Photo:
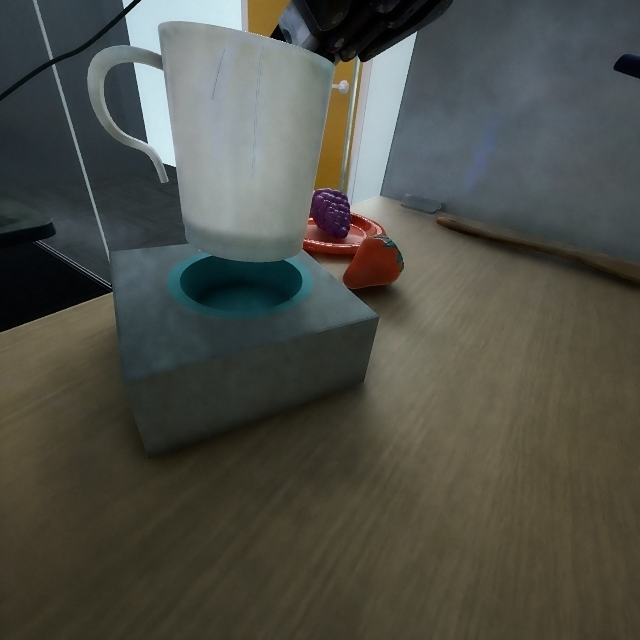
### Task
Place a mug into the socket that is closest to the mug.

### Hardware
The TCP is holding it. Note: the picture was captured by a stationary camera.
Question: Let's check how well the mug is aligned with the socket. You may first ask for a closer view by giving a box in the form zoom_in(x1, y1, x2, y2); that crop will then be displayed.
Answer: zoom_in(20, 0, 410, 390)
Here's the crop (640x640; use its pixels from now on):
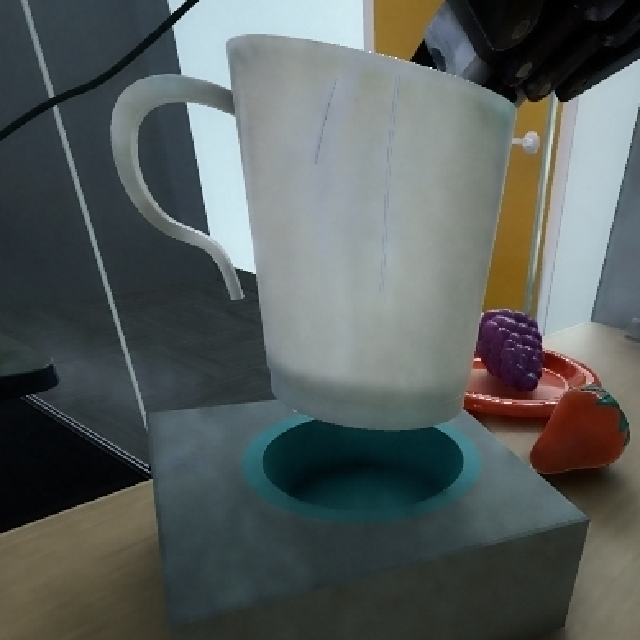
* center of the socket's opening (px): (366,455)
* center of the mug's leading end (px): (371,393)
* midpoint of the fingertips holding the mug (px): (404,147)
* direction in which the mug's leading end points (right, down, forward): [-0.16, 0.85, 0.51]
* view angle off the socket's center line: 62°
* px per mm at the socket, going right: 3.0
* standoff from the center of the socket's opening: 19.0 mm
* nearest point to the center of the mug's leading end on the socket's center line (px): (364,403)
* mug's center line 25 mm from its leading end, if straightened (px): (369,317)
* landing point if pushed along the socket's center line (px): (373,443)
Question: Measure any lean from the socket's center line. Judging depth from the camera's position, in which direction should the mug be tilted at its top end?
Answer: Toward the camera's position
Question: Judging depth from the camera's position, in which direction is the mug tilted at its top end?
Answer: Away from the camera's position
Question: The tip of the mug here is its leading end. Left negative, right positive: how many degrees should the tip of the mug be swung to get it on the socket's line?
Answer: 4°
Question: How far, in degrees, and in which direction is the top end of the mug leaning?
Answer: 4° to the right
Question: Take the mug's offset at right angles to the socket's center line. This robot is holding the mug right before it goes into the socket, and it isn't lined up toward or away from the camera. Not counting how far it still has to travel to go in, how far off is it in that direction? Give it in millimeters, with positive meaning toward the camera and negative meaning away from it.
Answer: -8.6 mm
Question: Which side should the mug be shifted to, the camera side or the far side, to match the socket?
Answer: The camera side, 8.6 mm.
